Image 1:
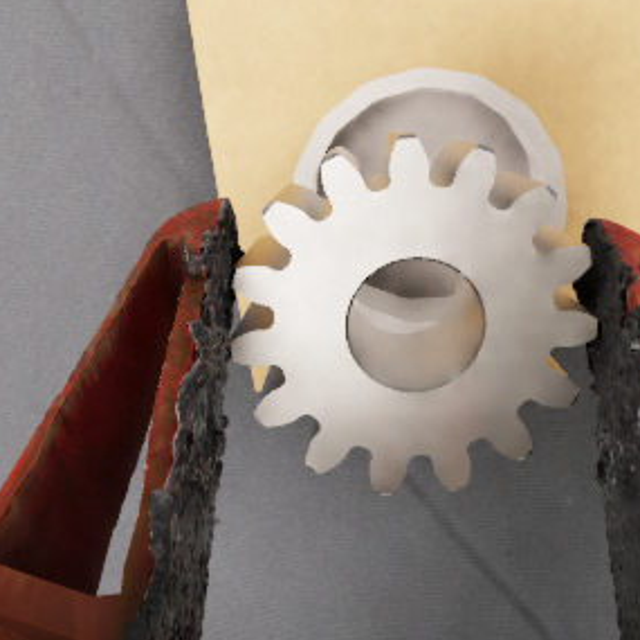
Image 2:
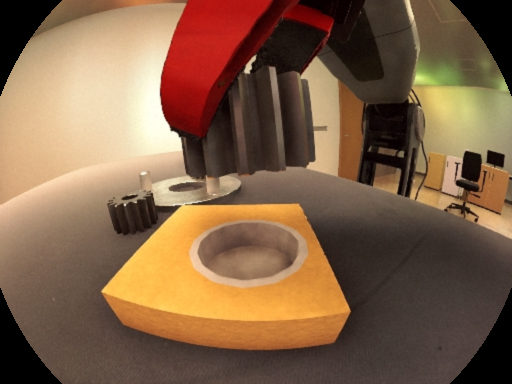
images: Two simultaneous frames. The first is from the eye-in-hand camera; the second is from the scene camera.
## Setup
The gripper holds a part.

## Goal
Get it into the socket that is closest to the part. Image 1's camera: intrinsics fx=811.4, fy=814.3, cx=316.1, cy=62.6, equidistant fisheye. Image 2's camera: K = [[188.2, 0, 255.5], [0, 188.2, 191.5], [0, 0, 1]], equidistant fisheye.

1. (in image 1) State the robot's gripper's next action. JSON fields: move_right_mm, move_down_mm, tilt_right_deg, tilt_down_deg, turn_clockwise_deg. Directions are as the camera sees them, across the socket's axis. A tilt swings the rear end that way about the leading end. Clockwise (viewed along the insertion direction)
{"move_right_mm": 6.4, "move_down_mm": -3.8, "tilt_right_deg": -1, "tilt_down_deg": 5, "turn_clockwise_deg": 0}
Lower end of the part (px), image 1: x=403, y=281
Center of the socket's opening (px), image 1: x=430, y=208
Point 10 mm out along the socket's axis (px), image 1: x=434, y=219
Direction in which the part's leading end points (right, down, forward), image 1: [0.05, 0.07, 1.00]
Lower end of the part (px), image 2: x=250, y=164
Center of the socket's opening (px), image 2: x=248, y=244
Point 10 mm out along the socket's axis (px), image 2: x=247, y=224
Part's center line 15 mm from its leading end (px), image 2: x=245, y=119
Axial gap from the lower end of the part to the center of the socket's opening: 35.7 mm
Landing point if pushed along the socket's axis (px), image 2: x=254, y=254
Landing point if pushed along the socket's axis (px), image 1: x=395, y=228
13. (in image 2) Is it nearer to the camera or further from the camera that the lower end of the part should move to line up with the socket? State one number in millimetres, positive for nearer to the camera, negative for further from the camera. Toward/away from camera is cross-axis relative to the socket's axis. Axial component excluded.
-7.1
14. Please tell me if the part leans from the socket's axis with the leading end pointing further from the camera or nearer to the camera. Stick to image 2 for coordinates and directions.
Nearer
